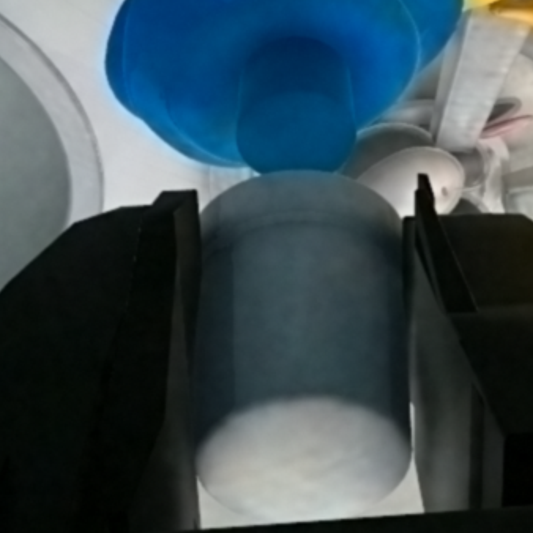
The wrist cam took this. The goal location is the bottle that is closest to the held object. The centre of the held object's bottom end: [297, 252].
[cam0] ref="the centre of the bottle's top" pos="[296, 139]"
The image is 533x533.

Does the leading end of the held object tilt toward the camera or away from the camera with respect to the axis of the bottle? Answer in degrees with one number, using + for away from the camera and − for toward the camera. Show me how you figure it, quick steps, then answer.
Leading end at [297, 252]
20 mm back along its center line: [302, 422]
If it were straight, that would be at [301, 424]
The difference has a component of 1.7 px toward the camera
At about 6.77 px/mm, that's 1.7 / 6.77 = 0.3 mm
Its tail end leans asin(0.3 / 20) = 1° that way, so its leading end points away from the camera
Answer: 1
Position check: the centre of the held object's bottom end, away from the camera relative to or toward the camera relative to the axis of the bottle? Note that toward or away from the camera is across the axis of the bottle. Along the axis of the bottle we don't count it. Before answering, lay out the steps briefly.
Leading end at [297, 252], bottle at [296, 139]
Gap along the axis ≈ 16.1 mm
Pushed straight on, it lands at [295, 156]
Its miss has a component of 16.5 px away from the camera
Scale that way ≈ 6.08 px/mm
Offset = 16.5 / 6.08 = 2.7 mm
Answer: away
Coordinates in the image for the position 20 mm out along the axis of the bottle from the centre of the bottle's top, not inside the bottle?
[299, 263]
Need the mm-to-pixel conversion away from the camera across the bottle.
6.2
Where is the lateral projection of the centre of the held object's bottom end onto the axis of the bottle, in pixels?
[298, 235]
